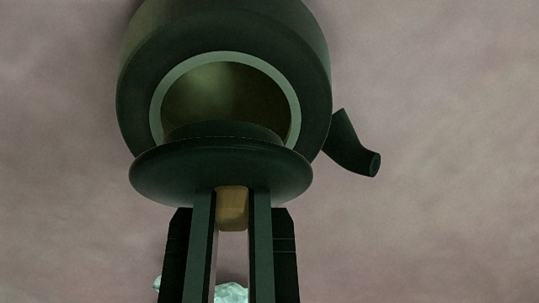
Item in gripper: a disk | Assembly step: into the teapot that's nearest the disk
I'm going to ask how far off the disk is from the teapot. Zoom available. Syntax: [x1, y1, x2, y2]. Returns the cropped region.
[90, 0, 390, 300]
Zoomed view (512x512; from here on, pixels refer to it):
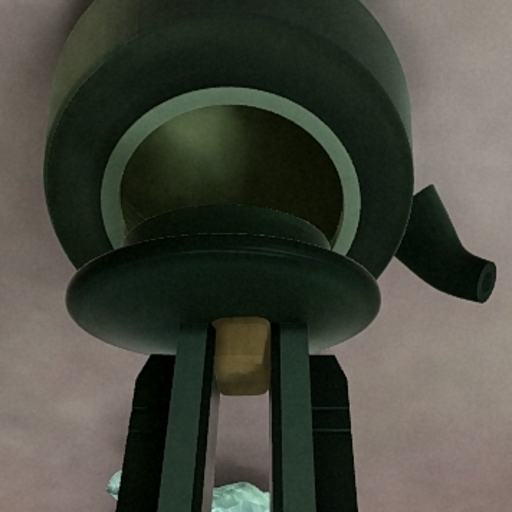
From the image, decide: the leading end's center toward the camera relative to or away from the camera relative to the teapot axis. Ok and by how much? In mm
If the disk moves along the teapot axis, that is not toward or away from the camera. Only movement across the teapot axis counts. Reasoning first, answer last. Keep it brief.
Leading end at (227, 255), teapot at (232, 212)
Gap along the axis ≈ 19.0 mm
Pushed straight in, it lands at (229, 210)
Its miss has a component of 2.2 px toward the camera
Scale that way ≈ 3.9 px/mm
Offset = 2.2 / 3.9 = 0.6 mm
Answer: toward, 0.6 mm
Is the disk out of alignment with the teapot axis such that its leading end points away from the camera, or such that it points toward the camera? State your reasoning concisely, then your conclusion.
If it were straight, the disk would be seen about 32° from end-on
It's seen about 64° from end-on
Its rear end leans 64 - 32 = 32° away from the camera, so its leading end points toward the camera
Answer: toward
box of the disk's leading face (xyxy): [120, 203, 330, 295]
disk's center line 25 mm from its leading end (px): (226, 375)
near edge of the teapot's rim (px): (236, 104)
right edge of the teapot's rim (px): (344, 216)
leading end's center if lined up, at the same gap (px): (231, 257)
